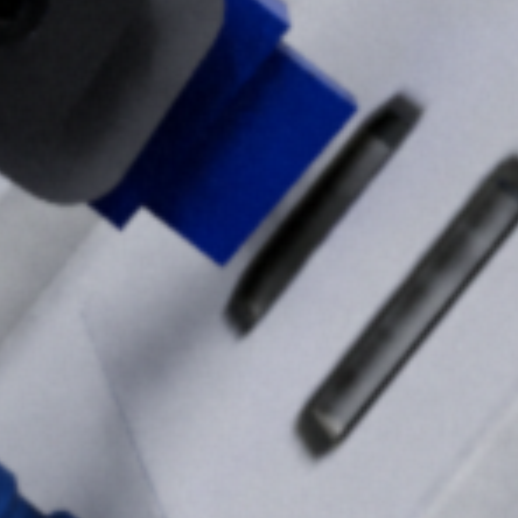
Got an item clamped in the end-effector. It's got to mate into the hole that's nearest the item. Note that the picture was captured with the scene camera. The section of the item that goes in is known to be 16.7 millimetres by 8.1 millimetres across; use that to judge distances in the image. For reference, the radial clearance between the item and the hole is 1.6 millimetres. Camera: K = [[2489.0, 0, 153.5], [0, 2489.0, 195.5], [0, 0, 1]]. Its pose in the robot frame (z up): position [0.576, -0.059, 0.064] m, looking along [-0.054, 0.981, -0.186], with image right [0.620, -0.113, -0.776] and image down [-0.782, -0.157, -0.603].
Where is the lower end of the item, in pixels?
(289, 179)

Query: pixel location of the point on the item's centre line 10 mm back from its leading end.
(192, 101)

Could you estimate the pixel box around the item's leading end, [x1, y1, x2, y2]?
[223, 98, 358, 268]

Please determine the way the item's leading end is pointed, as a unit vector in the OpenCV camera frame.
[0.78, 0.62, 0.11]

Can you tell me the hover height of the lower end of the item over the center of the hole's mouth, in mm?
4

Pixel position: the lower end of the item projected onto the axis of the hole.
(283, 183)

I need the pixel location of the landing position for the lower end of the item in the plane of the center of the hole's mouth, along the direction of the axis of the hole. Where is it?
(324, 207)

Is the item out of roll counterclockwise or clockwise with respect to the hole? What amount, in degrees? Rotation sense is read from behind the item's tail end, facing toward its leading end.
8° clockwise

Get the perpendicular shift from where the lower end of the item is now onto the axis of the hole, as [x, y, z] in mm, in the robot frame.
[-0.5, 0.7, 0.0]

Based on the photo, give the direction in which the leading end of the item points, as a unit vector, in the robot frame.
[-0.01, -0.07, -1.00]

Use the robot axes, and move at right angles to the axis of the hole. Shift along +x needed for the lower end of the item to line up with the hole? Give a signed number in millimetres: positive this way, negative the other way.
-1

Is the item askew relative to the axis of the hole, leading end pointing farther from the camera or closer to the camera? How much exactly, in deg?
4° closer

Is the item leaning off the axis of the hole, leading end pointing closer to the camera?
Yes
